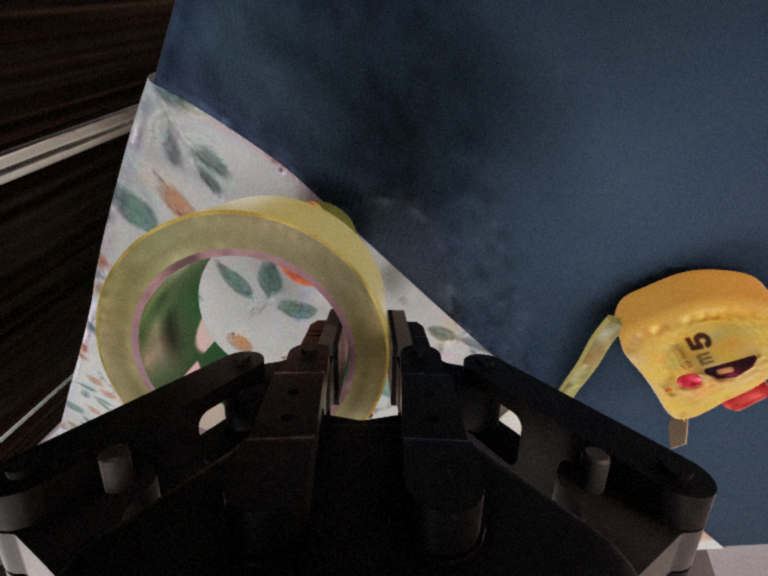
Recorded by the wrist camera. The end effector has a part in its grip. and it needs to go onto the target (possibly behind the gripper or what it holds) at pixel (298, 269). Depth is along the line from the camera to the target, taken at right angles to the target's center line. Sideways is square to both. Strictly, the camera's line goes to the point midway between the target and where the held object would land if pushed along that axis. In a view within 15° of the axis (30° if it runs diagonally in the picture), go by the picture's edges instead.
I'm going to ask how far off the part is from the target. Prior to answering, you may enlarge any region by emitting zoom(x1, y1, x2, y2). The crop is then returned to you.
zoom(130, 150, 440, 460)
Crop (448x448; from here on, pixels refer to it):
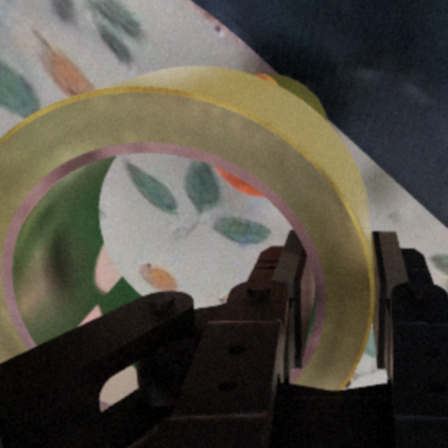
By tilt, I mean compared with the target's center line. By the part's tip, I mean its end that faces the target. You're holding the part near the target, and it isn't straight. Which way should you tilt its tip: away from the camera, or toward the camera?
toward
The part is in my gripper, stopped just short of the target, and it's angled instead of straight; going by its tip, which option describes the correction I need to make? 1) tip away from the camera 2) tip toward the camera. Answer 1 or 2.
2
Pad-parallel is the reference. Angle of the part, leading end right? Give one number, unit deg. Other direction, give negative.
0
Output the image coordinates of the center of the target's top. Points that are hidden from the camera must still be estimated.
(242, 172)
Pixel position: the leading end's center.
(213, 226)
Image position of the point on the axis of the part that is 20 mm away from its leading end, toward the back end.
(196, 251)
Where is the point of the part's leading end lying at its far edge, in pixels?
(136, 335)
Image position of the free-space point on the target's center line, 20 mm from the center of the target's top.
(217, 206)
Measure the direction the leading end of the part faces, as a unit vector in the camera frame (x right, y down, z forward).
[-0.02, -0.33, 0.94]
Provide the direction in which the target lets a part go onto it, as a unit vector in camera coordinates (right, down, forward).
[0.26, -0.62, 0.74]
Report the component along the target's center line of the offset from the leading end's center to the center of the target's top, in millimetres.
27.8
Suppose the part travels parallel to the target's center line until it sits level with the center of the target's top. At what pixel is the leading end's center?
(248, 176)
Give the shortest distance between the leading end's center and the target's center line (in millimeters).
2.7
